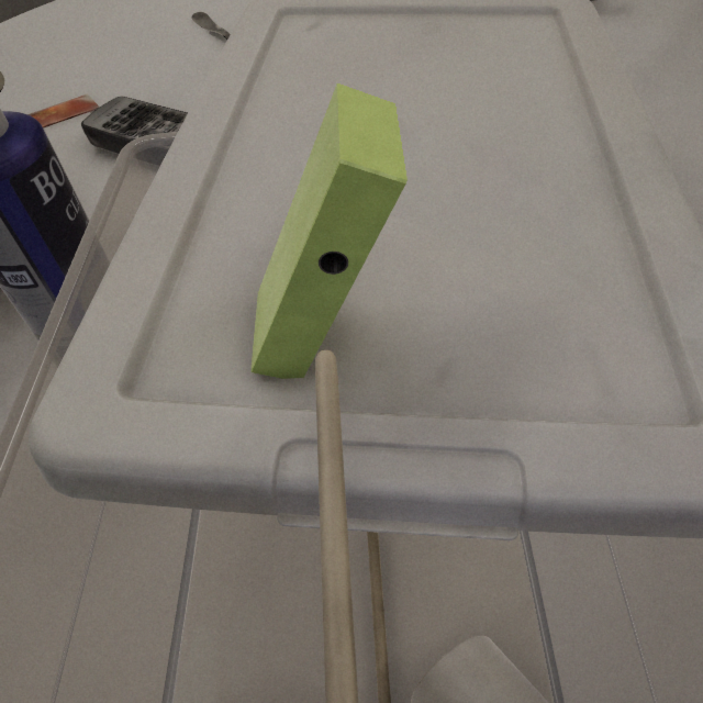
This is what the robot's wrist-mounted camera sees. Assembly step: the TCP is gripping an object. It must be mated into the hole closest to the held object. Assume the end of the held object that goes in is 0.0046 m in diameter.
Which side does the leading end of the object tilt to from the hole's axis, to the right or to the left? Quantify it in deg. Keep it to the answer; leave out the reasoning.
Left, 2°
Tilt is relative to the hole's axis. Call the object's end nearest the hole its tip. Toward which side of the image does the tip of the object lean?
Left
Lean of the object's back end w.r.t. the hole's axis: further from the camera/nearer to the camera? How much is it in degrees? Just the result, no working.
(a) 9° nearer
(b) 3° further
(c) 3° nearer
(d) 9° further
b
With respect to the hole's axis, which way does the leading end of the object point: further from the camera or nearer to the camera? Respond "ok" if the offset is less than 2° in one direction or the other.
Nearer
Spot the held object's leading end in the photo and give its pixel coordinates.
(325, 354)
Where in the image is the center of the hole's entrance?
(333, 262)
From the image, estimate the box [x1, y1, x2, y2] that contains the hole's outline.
[320, 252, 346, 272]
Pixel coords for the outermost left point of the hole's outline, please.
(320, 263)
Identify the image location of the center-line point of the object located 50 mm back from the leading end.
(337, 607)
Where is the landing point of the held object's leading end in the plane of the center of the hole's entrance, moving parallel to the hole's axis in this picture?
(324, 262)
